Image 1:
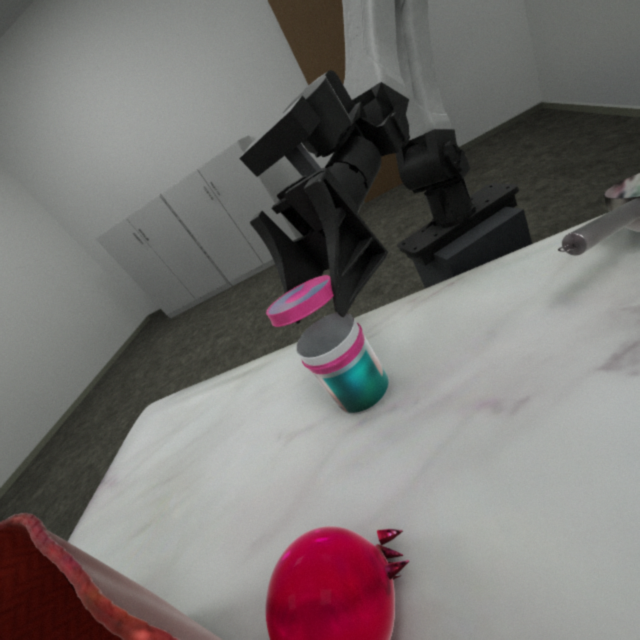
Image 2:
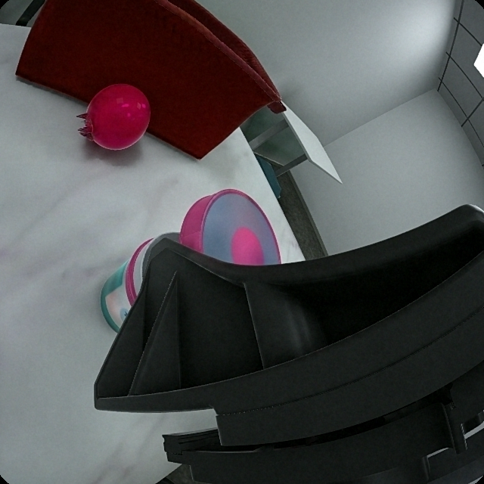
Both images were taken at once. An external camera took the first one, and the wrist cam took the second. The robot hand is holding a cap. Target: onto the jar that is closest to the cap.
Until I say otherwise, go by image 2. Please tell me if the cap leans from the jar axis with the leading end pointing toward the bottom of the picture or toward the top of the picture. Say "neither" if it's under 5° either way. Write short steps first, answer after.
Leading end at (231, 258)
10 mm back along its center line: (245, 255)
If it were straight, that would be at (244, 252)
The difference has a component of 3.2 px toward the bottom of the picture
At about 1.89 px/mm, that's 3.2 / 1.89 = 1.7 mm
Its rear end leans asin(1.7 / 10) = 10° that way, so its leading end points toward the top of the picture
Final answer: up
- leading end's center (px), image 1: (304, 305)
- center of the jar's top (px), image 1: (324, 334)
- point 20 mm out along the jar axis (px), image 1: (314, 319)
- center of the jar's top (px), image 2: (187, 278)
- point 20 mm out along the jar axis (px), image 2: (207, 269)
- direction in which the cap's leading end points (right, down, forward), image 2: [-0.80, 0.22, 0.56]
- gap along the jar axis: 39.5 mm
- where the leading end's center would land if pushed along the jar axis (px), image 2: (188, 278)
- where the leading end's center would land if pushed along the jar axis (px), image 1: (323, 334)
